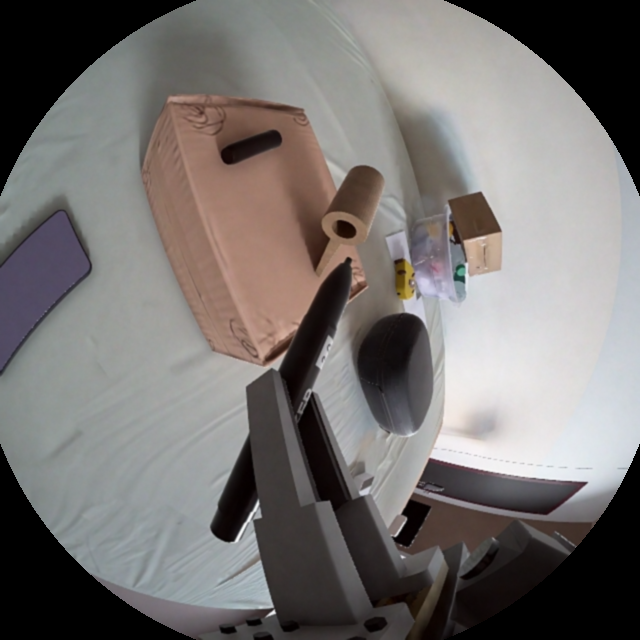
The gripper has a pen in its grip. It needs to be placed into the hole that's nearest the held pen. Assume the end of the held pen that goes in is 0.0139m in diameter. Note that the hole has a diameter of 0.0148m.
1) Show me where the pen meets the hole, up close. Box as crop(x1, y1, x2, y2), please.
crop(320, 180, 500, 360)
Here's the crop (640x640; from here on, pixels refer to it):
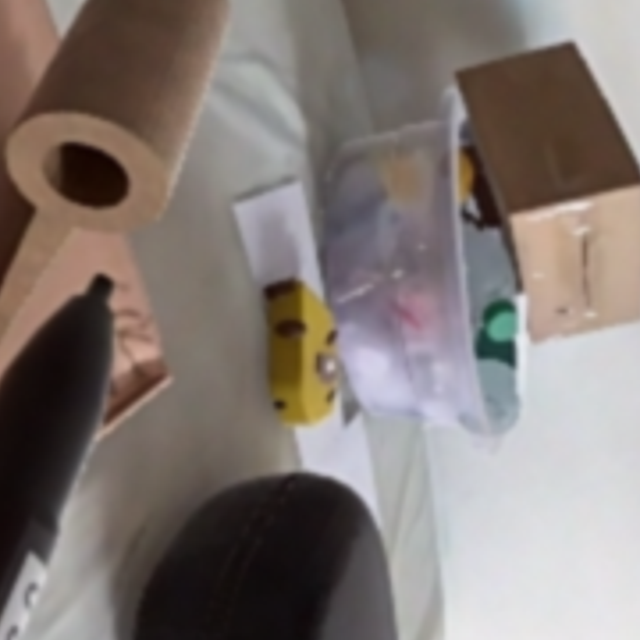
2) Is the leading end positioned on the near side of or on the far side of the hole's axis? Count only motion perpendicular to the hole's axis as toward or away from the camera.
Near side
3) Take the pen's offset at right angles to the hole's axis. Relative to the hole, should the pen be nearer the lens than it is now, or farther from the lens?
Farther
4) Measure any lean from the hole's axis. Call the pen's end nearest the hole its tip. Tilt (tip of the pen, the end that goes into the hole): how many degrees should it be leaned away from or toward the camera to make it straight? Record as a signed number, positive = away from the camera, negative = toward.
-3°
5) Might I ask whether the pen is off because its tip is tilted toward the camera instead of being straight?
No
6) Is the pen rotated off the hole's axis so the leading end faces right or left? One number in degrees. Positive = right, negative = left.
2
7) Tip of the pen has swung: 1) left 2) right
2
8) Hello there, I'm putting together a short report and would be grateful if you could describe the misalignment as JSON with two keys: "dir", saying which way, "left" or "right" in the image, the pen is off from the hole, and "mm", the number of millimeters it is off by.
{"dir": "right", "mm": 8.5}
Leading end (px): [106, 274]
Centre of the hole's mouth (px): [85, 176]
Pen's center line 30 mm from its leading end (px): [25, 455]
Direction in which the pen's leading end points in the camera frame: [0.38, -0.85, 0.37]
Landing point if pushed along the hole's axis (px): [150, 163]
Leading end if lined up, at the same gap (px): [37, 284]
